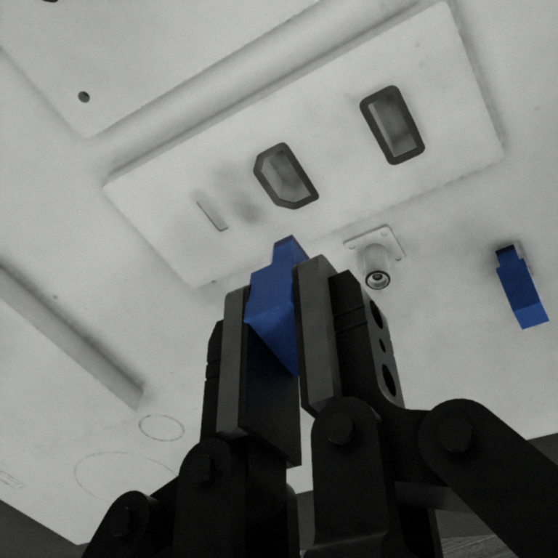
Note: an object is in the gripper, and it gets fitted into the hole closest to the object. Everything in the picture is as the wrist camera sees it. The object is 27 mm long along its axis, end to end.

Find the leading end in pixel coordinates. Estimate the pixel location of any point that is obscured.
(297, 264)
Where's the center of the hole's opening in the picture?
(283, 179)
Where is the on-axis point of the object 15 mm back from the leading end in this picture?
(294, 304)
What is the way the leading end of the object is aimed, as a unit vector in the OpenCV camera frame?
[0.06, -0.65, 0.76]
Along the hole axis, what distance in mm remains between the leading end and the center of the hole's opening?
43 mm
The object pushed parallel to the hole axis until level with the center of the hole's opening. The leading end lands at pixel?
(303, 176)
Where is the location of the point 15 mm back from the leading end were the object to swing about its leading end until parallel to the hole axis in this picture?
(294, 305)
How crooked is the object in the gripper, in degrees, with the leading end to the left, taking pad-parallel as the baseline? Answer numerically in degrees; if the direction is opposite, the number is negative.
-0.1
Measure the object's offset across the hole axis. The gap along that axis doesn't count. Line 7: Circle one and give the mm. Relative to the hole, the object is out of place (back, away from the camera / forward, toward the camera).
Forward, toward the camera, 2 mm
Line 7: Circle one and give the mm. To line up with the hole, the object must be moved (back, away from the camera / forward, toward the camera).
Back, away from the camera, 2 mm
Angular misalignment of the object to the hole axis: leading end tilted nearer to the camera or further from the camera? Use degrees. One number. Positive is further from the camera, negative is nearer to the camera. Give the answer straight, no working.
0.9
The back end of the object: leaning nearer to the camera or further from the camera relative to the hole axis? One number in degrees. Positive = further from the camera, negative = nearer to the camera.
-0.9
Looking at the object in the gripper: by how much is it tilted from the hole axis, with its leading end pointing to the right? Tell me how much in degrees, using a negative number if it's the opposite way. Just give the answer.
-0.1
